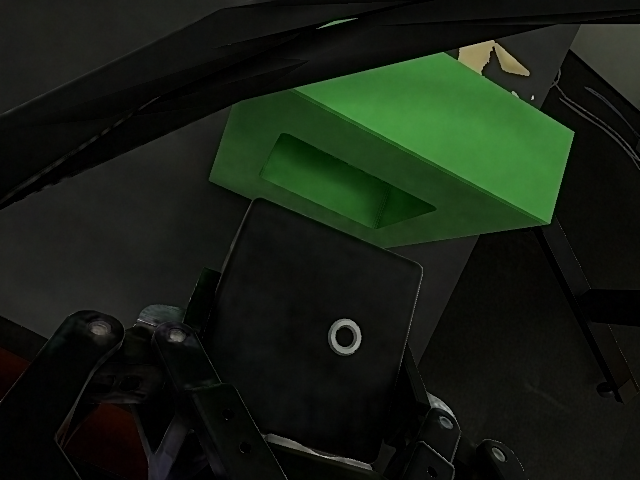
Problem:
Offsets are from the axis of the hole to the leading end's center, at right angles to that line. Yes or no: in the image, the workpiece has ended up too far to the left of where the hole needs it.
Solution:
No
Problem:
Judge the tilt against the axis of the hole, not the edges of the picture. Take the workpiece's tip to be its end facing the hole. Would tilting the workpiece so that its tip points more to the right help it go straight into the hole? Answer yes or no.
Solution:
yes
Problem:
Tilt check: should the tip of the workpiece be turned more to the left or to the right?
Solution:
right
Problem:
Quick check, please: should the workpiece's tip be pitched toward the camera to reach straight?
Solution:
Yes
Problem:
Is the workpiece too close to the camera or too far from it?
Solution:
Too close
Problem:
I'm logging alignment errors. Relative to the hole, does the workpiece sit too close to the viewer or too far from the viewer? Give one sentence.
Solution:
It sits too close to the viewer.
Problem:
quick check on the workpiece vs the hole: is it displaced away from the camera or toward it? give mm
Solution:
toward the camera, 9 mm
